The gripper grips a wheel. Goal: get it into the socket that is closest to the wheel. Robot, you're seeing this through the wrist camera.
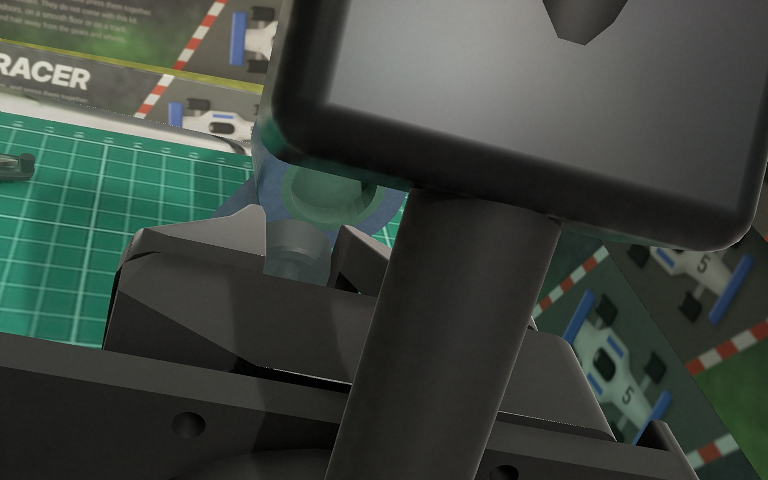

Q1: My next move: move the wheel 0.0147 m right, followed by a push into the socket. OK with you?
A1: Not yet. Tilt the wheel's back end 11° right and 4° closer to the camera, pivoting on its leading end. Then make that move, and slide it straight in.
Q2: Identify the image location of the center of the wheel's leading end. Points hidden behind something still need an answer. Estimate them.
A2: (289,247)
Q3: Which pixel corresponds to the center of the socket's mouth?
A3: (334,188)
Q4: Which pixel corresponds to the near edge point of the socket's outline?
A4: (327,151)
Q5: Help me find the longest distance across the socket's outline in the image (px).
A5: 87
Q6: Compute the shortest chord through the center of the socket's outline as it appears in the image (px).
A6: 71
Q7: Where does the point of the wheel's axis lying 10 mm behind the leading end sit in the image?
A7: (287,276)
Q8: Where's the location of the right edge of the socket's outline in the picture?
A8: (376,179)
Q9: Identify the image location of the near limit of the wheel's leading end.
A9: (281,216)
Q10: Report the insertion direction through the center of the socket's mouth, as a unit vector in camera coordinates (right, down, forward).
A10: [-0.19, -0.61, 0.77]
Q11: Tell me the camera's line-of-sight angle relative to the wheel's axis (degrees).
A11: 44
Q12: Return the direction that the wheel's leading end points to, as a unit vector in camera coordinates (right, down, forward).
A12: [-0.02, -0.69, 0.73]
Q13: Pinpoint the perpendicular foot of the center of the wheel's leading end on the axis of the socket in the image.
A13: (346,234)
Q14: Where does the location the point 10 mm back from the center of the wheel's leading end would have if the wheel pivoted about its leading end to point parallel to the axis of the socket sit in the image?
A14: (294,273)
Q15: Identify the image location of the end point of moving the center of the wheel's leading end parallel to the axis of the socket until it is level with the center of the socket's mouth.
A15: (281,200)
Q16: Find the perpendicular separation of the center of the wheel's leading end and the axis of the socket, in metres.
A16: 0.0147
